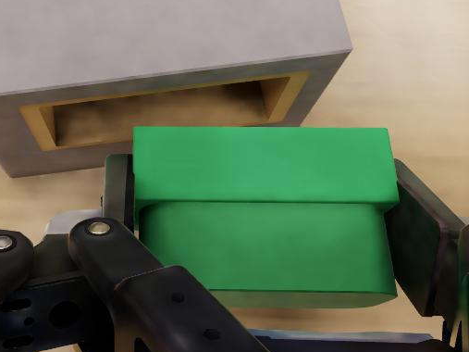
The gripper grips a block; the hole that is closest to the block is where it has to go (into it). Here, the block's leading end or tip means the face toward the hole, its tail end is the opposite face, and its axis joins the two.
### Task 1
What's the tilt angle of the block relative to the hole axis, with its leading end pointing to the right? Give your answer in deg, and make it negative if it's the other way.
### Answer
7
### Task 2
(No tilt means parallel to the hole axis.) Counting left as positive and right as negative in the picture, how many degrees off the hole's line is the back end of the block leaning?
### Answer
7°
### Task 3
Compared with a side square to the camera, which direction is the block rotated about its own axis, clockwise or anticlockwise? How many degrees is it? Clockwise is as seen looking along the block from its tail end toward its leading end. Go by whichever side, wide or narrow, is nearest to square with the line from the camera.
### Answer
11 degrees clockwise
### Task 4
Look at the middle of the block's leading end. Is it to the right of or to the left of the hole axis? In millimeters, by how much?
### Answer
21.5 mm right
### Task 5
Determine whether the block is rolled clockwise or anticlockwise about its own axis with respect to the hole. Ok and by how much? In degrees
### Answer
1 degree clockwise
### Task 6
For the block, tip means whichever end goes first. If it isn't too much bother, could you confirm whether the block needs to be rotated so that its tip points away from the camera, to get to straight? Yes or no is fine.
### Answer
No
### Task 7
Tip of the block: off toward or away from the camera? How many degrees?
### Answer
Away, 5°
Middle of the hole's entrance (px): [163, 114]
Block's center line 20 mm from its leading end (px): [255, 222]
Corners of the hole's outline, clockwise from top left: [37, 107], [291, 76], [267, 120], [56, 146]
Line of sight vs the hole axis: 70 degrees
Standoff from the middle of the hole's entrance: 12.7 mm
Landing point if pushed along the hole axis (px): [240, 105]
